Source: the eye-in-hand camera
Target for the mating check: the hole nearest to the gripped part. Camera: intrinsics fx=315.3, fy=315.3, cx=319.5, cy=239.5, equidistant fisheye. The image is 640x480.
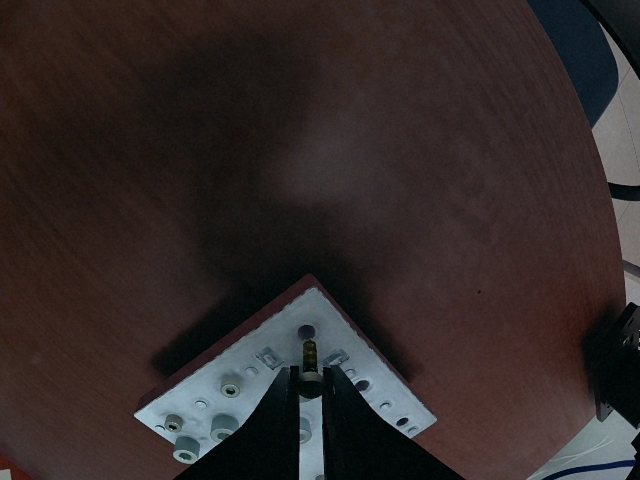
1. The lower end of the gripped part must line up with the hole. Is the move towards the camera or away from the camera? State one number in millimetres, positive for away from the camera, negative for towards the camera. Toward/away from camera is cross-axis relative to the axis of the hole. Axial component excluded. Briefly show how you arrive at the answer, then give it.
Leading end at (309, 343), hole at (306, 332)
Gap along the axis ≈ 3.3 mm
Pushed straight in, it lands at (308, 338)
Its miss has a component of 6.0 px away from the camera
Scale that way ≈ 2.18 px/mm
Offset = 6.0 / 2.18 = 2.8 mm
=> -2.8
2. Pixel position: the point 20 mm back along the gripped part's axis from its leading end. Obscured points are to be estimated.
(310, 380)
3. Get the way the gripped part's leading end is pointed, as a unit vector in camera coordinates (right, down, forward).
[-0.05, -0.30, 0.95]
